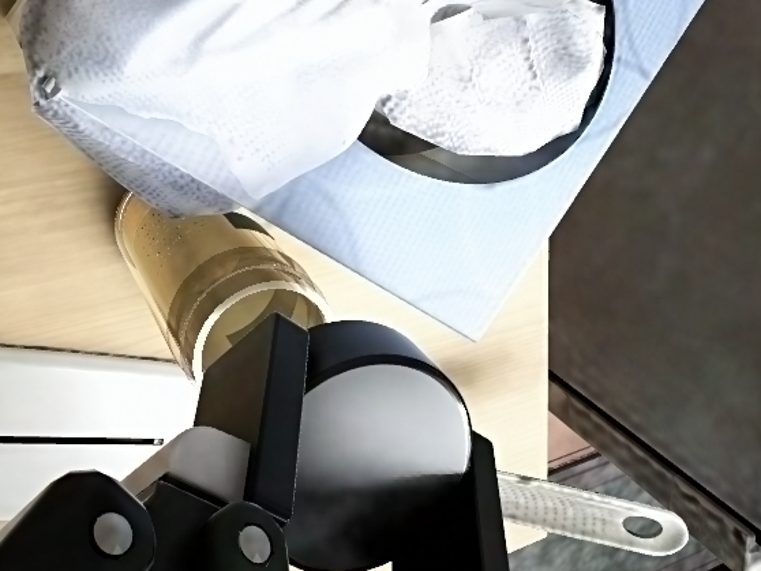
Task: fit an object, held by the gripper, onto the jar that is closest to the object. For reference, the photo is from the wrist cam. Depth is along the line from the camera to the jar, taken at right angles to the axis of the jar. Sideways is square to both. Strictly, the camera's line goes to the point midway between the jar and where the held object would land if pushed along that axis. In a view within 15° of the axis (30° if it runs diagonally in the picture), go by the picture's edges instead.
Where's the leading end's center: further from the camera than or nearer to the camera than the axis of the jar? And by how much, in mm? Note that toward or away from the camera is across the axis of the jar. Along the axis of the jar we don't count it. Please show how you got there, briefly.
Leading end at (335, 425), jar at (267, 351)
Gap along the axis ≈ 52.3 mm
Pushed straight on, it lands at (252, 313)
Its miss has a component of 39.2 px nearer to the camera
Scale that way ≈ 3.59 px/mm
Offset = 39.2 / 3.59 = 10.9 mm
Final answer: nearer, 10.9 mm
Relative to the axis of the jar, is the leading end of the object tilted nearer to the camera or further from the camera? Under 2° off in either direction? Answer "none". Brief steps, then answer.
Leading end at (335, 425)
10 mm back along its center line: (354, 451)
If it were straight, that would be at (357, 453)
The difference has a component of 3.5 px nearer to the camera
At about 4.44 px/mm, that's 3.5 / 4.44 = 0.8 mm
Its rear end leans asin(0.8 / 10) = 5° that way, so its leading end points further from the camera
Final answer: further
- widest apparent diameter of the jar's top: 153 px
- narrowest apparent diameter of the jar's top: 127 px
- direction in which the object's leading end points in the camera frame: [-0.39, -0.24, 0.89]
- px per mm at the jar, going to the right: 4.2
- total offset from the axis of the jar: 11.2 mm
